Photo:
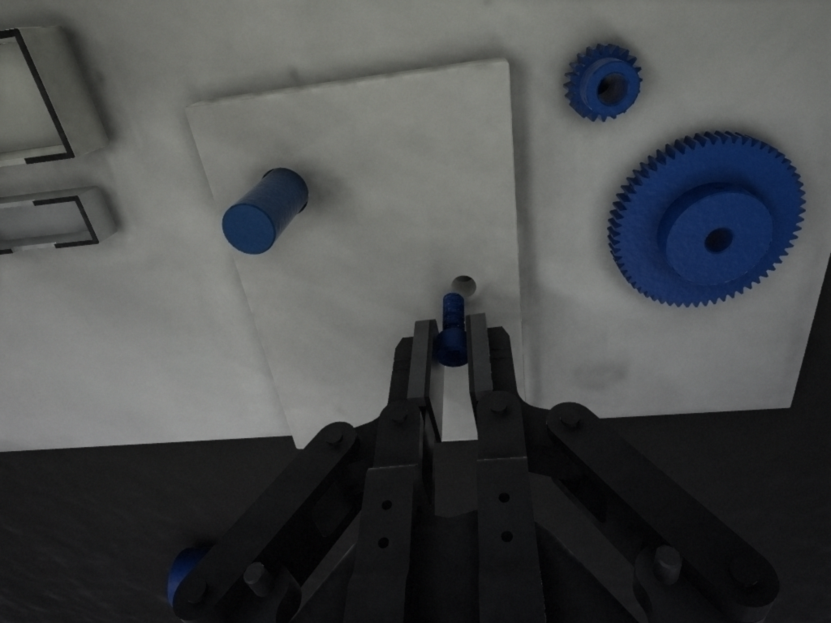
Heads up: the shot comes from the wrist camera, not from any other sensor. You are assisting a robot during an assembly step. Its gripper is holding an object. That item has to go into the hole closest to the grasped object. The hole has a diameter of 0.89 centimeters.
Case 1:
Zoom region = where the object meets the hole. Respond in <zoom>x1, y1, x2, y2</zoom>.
<zoom>390, 220, 530, 360</zoom>
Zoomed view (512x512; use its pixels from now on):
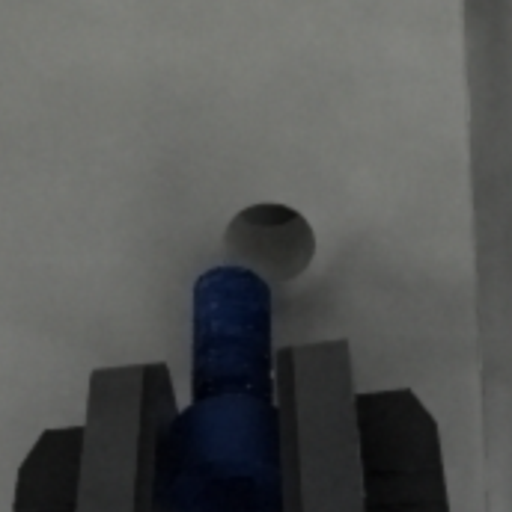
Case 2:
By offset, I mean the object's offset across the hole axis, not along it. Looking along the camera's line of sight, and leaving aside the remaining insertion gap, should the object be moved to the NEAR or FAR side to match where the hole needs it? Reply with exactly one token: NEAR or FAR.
NEAR
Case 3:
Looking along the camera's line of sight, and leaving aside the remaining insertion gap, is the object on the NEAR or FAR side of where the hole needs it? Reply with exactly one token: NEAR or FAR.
FAR
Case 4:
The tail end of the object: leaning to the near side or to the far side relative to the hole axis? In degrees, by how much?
Far side, 18°
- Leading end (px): x=231, y=290
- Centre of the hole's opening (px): x=268, y=245
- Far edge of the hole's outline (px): x=268, y=284
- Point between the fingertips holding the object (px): x=234, y=474
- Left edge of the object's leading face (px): x=192, y=290
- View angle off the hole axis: 27°
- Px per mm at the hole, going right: 10.0
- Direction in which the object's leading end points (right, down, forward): [0.04, -0.74, 0.67]
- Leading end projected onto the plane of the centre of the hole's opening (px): x=231, y=279
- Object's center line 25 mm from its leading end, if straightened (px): x=228, y=423
